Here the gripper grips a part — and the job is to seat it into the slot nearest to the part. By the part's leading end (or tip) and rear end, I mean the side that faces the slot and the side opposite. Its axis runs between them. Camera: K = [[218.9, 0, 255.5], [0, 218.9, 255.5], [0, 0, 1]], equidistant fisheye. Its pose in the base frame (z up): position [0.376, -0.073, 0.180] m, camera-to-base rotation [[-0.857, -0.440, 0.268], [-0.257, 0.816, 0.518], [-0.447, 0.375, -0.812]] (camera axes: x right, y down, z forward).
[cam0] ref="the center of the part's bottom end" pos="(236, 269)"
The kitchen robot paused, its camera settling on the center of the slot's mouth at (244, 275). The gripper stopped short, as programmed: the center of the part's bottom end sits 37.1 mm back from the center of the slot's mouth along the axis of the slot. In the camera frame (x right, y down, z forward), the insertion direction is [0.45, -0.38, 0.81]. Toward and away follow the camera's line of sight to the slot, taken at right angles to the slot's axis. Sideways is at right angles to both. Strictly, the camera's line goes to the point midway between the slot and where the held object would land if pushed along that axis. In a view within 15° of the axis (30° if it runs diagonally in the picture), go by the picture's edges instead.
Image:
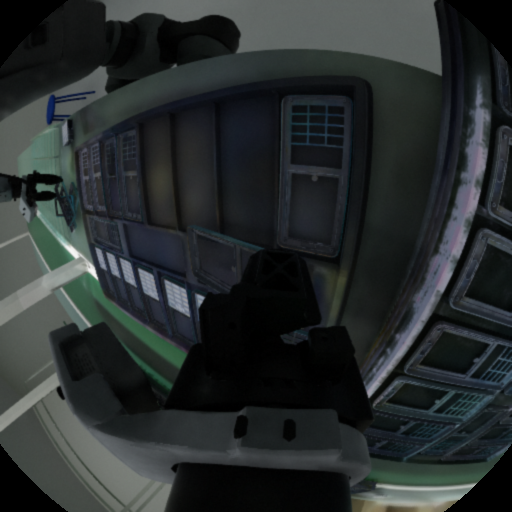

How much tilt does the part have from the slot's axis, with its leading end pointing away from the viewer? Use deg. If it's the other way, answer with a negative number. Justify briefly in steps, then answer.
Leading end at (236, 269)
10 mm back along its center line: (227, 273)
If it were straight, that would be at (230, 274)
The difference has a component of 1.8 px away from the viewer
At about 0.91 px/mm, that's 1.8 / 0.91 = 2.0 mm
Its rear end leans asin(2.0 / 10) = 12° that way, so its leading end points toward the viewer
=> -12

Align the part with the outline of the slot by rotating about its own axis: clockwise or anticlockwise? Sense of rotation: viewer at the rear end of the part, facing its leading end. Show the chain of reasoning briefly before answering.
Across its leading end, its midline runs from (234, 237) to (238, 297)
Matched to the slot, that would run from (235, 238) to (237, 296)
So it's rolled about 2° anticlockwise
=> Clockwise

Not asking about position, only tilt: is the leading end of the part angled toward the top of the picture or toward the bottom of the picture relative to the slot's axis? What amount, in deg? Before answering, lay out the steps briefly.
Leading end at (236, 269)
10 mm back along its center line: (227, 273)
If it were straight, that would be at (230, 274)
The difference has a component of 2.9 px toward the top of the picture
At about 1.27 px/mm, that's 2.9 / 1.27 = 2.3 mm
Its rear end leans asin(2.3 / 10) = 13° that way, so its leading end points toward the bottom of the picture
=> 13 degrees down

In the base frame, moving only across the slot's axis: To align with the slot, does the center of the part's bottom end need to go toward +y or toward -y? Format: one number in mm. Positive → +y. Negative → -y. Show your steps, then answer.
Move toward the bottom of the picture ≈ 9.1 mm, along [-0.90, 0.44, 0.00]
Move away from the viewer ≈ 29.9 mm, along [0.44, 0.90, 0.00]
y: 9.1 × 0.44 + 29.9 × 0.9 = 30.9 mm
=> 30.9

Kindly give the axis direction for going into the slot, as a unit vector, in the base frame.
[0.00, 0.00, -1.00]

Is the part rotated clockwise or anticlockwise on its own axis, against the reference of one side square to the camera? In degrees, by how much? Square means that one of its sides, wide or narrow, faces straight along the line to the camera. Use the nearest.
34 degrees clockwise

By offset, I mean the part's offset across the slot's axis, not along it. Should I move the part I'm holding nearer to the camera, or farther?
I should move it farther.

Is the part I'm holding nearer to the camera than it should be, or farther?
It's nearer than it should be.

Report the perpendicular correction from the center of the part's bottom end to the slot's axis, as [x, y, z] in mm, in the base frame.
[5.0, 30.9, 0.0]

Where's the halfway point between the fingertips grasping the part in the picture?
(274, 291)

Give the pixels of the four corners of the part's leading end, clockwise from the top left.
(192, 223), (307, 262), (299, 331), (198, 272)

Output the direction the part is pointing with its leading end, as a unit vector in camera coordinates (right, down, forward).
[0.70, -0.30, 0.65]

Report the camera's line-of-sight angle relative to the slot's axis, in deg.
41

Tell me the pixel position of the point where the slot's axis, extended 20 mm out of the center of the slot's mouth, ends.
(234, 284)

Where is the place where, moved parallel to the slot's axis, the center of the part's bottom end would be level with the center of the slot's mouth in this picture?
(256, 253)

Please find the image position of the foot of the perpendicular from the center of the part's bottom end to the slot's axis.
(225, 293)
